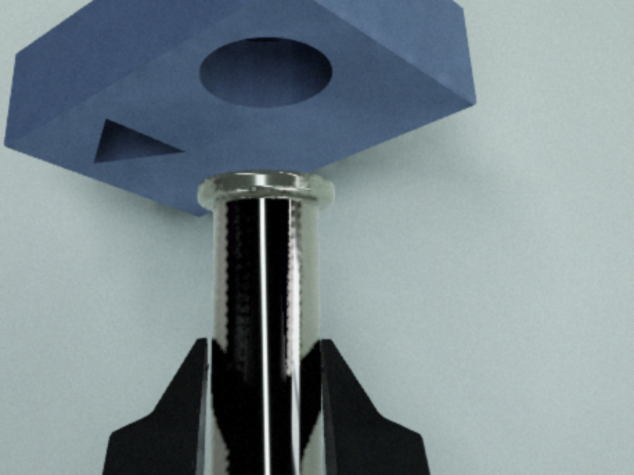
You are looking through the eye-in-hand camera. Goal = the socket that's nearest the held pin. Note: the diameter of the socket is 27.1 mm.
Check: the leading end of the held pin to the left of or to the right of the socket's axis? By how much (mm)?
0.3 mm left
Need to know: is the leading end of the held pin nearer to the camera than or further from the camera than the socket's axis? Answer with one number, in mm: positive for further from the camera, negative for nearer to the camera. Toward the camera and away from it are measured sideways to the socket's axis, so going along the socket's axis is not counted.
-1.8
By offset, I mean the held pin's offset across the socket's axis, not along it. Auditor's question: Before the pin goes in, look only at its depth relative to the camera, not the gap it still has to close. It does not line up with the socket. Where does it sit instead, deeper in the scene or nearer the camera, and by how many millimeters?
Nearer the camera, 1.8 mm
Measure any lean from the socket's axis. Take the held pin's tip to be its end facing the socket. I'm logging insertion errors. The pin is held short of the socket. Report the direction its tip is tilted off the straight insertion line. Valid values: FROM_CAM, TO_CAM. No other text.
TO_CAM
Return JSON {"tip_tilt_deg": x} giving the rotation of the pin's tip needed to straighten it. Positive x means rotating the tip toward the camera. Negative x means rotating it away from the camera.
{"tip_tilt_deg": -12}
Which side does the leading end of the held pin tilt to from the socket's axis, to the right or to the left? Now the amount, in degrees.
1° right
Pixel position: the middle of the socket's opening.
(265, 74)
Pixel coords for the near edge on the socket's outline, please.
(265, 37)
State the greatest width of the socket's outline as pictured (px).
133
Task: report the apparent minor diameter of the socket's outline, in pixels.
70
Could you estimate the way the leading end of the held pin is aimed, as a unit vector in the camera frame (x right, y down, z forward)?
[0.00, -0.97, 0.26]
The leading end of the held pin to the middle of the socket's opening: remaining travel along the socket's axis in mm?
25.1 mm
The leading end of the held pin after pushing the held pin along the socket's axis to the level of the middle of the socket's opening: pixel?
(264, 70)
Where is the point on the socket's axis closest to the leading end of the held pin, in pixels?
(268, 187)
